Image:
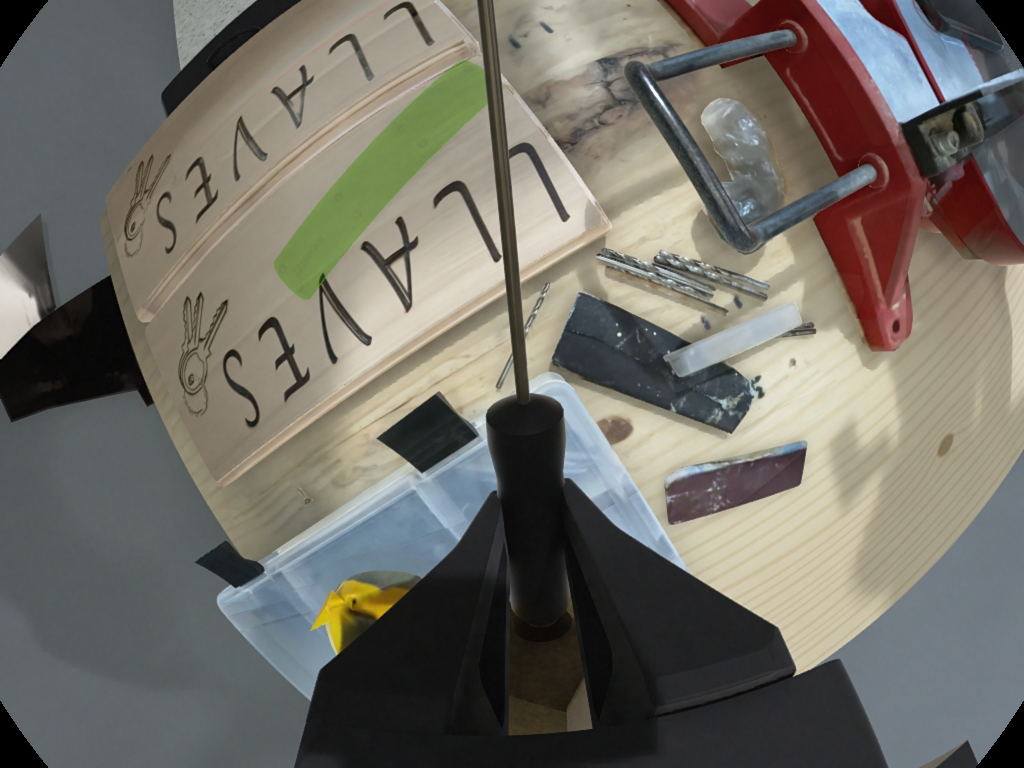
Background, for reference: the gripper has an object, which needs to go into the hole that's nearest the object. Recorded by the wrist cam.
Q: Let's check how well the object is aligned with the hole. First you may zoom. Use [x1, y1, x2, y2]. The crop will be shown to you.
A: [360, 400, 680, 720]
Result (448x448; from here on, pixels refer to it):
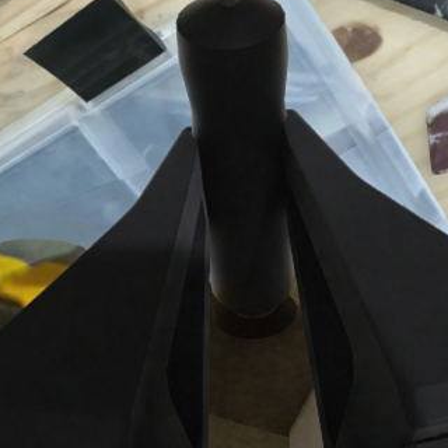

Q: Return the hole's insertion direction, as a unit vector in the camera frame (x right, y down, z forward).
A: [0.09, 0.98, 0.15]

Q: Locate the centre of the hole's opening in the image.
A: [255, 311]

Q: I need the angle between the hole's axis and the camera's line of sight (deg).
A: 48°

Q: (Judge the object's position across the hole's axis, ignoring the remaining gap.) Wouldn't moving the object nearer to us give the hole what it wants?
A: Yes

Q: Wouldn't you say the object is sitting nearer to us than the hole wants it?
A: No

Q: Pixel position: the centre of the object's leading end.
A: [253, 296]

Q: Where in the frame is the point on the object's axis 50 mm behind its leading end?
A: [243, 172]

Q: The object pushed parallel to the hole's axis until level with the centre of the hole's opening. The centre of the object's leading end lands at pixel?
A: [254, 307]

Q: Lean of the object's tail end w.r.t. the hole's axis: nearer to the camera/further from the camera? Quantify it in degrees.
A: nearer, 19°

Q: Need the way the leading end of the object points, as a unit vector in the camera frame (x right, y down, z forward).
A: [0.09, 0.88, 0.47]

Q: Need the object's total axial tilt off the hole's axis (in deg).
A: 19°
